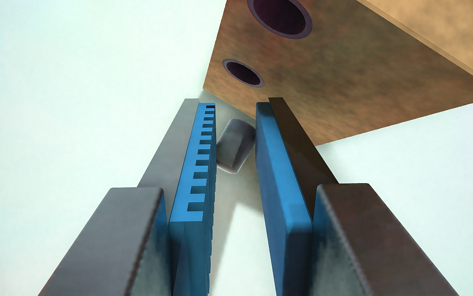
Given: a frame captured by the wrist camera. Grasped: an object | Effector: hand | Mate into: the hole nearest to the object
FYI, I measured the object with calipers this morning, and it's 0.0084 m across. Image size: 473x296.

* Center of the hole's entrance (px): (243, 73)
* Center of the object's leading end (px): (245, 126)
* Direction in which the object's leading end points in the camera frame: [0.46, -0.85, 0.24]
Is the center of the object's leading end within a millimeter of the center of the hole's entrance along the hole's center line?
No
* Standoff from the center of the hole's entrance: 11 mm
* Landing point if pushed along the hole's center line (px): (265, 89)
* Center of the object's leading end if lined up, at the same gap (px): (222, 110)
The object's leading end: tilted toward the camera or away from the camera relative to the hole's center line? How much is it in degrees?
Away, 4°
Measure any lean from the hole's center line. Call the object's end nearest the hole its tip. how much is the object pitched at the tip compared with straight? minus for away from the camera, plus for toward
-4°
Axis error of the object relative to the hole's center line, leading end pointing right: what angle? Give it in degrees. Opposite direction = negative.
0
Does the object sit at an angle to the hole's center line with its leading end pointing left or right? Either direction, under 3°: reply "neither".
neither
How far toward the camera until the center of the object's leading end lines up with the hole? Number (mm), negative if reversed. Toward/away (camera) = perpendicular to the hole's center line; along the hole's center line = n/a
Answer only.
2
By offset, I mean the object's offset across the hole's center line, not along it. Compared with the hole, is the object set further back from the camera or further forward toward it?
Further back
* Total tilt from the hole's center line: 4°
